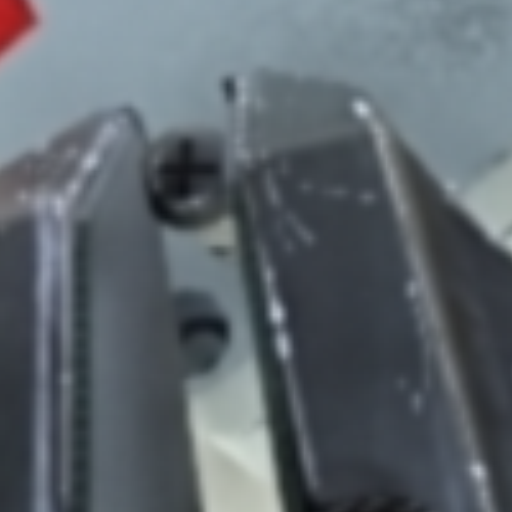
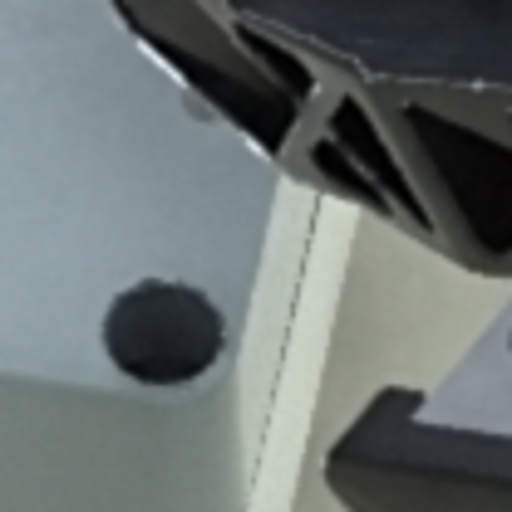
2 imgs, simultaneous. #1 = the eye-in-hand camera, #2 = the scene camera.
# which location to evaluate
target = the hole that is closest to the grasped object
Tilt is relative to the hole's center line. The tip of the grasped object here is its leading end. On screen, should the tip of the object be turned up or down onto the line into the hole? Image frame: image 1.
down
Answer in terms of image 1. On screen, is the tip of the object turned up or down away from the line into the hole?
up
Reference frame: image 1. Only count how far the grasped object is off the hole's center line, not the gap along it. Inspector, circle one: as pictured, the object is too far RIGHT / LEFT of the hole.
Right
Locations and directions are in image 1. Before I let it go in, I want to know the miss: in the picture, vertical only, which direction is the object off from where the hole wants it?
Up
